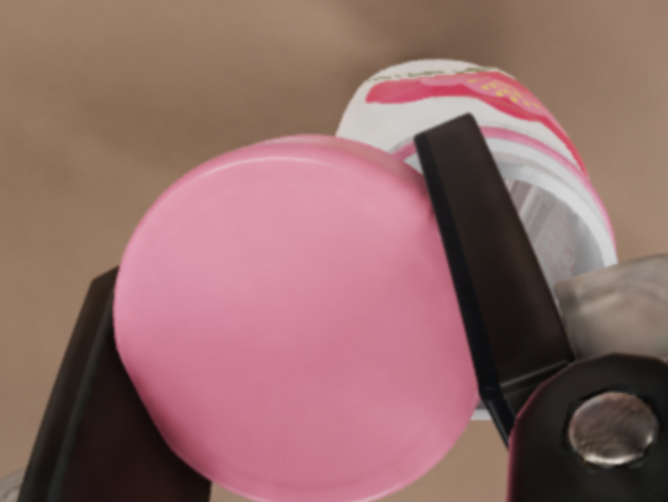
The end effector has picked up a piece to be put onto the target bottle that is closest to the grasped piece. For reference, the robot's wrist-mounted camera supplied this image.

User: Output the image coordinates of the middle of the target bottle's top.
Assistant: x=489, y=300

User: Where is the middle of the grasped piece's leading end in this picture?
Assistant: x=312, y=311

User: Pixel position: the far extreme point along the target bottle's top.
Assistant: x=483, y=423

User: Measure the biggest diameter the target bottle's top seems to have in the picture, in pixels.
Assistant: 274

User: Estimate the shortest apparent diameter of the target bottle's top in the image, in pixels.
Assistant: 258

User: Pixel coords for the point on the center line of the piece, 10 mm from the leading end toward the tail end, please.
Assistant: x=291, y=340

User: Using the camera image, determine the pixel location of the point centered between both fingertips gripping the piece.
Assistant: x=306, y=253

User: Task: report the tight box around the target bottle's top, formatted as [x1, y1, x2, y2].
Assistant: [350, 160, 622, 421]

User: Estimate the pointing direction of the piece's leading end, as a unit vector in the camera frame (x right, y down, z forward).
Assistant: [0.20, -0.32, 0.93]

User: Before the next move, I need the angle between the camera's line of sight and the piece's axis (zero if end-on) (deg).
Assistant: 21

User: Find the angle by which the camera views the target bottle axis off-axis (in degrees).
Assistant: 21

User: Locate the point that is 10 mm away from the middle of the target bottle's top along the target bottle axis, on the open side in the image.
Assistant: x=500, y=331

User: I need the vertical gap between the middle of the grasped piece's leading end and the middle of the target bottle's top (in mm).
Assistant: 6.5

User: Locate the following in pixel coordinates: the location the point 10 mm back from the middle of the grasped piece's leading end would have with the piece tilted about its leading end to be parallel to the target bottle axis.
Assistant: x=299, y=346

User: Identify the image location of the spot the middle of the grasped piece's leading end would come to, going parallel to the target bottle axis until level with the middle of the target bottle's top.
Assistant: x=319, y=293

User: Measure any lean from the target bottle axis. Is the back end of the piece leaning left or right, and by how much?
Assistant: Left, 5°

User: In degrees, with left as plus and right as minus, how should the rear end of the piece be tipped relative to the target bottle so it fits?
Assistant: -5°
